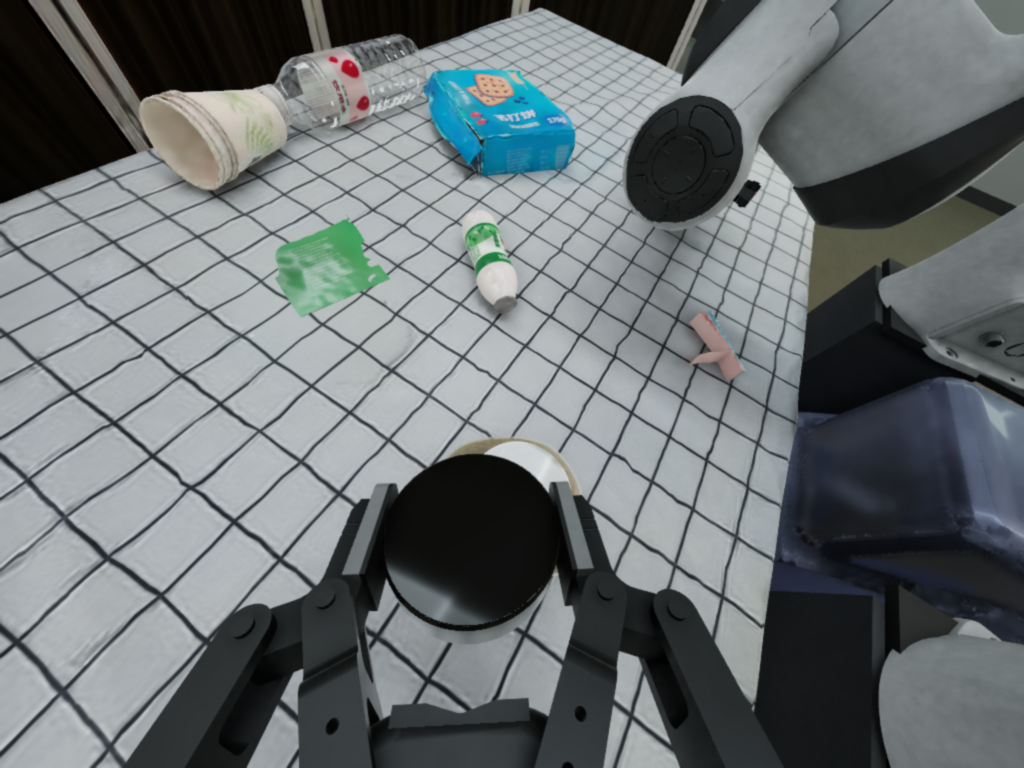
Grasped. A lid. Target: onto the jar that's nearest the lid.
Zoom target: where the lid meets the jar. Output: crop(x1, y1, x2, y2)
crop(210, 328, 650, 768)
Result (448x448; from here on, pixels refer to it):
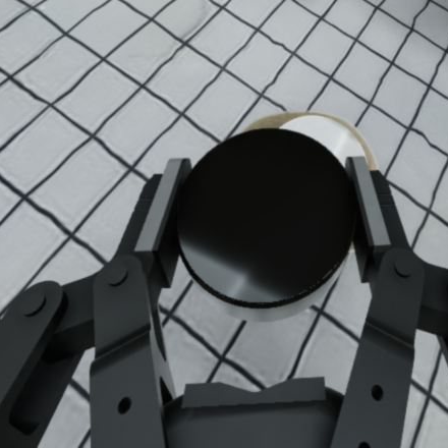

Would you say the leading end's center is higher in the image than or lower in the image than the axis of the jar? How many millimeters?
25.1 mm lower

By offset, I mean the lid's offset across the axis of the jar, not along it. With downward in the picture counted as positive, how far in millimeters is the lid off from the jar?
+25.1 mm

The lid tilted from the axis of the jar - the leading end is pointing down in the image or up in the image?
Down

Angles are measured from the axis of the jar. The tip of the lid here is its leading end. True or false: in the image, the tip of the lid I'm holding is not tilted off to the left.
True

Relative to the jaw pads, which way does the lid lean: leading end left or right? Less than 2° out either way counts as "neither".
neither

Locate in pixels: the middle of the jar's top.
[316, 167]

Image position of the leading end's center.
[268, 221]

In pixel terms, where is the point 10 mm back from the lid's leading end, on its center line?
[268, 209]

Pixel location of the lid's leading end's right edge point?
[349, 218]

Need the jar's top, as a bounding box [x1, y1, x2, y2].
[261, 115, 368, 227]

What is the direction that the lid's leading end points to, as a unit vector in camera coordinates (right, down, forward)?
[-0.05, 0.74, 0.67]

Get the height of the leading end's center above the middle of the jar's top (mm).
19.7

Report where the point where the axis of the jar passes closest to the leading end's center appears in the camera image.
[325, 157]

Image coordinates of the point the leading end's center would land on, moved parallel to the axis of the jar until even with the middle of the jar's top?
[265, 224]

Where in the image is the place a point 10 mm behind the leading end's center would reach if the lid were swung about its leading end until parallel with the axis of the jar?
[270, 219]
